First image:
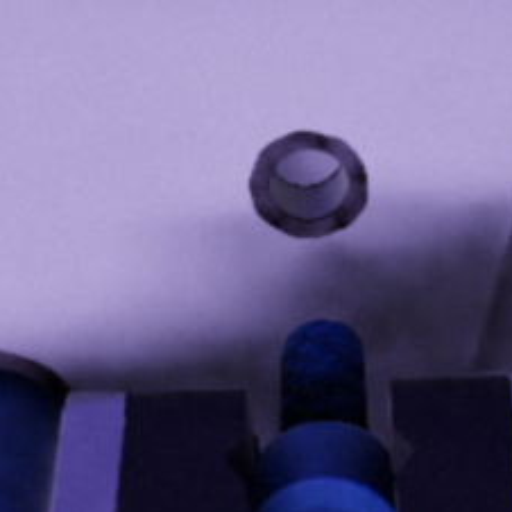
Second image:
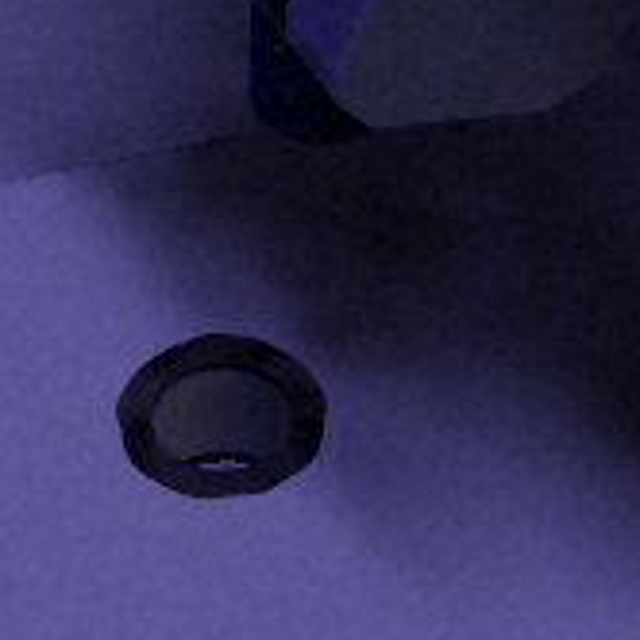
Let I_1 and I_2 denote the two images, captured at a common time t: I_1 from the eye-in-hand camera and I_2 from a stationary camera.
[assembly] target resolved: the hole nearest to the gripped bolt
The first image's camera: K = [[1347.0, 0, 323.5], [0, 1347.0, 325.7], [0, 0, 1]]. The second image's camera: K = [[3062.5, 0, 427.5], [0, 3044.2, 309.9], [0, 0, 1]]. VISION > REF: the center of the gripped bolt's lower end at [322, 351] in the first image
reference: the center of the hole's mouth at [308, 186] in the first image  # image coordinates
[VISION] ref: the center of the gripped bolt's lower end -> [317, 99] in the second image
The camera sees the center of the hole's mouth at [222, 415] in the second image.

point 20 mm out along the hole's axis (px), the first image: [316, 273]
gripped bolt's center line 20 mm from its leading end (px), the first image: [324, 477]
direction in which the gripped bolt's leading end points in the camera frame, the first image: [-0.01, -0.53, 0.85]
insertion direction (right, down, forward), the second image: [-0.03, 0.68, 0.74]
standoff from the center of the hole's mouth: 24 mm
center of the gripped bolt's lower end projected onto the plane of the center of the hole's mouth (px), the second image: [314, 372]
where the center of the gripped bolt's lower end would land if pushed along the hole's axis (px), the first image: [312, 240]
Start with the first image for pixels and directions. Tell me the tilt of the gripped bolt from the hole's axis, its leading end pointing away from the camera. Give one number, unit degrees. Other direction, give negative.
-1
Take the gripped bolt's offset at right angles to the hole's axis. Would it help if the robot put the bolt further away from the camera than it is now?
No
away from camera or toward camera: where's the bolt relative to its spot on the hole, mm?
away from camera, 7 mm
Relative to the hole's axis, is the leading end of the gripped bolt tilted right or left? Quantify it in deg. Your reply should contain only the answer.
right, 2 degrees
